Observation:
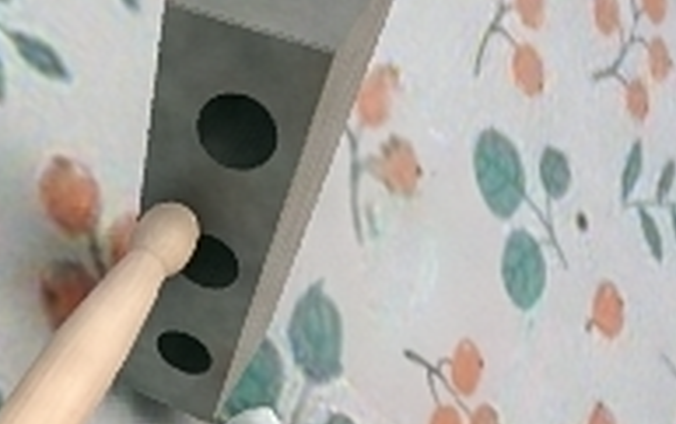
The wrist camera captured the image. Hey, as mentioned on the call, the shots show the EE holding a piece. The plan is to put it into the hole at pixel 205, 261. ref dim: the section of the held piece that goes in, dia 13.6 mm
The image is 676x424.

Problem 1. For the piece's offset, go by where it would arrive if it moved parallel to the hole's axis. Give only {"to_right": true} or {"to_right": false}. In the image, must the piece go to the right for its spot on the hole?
{"to_right": true}
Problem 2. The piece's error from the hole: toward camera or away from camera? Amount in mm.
Toward camera, 9 mm.
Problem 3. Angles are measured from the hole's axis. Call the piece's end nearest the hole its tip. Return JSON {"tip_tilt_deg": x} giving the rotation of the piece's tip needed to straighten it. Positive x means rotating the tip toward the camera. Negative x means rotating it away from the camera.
{"tip_tilt_deg": -2}
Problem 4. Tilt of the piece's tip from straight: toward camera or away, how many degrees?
Toward, 2°
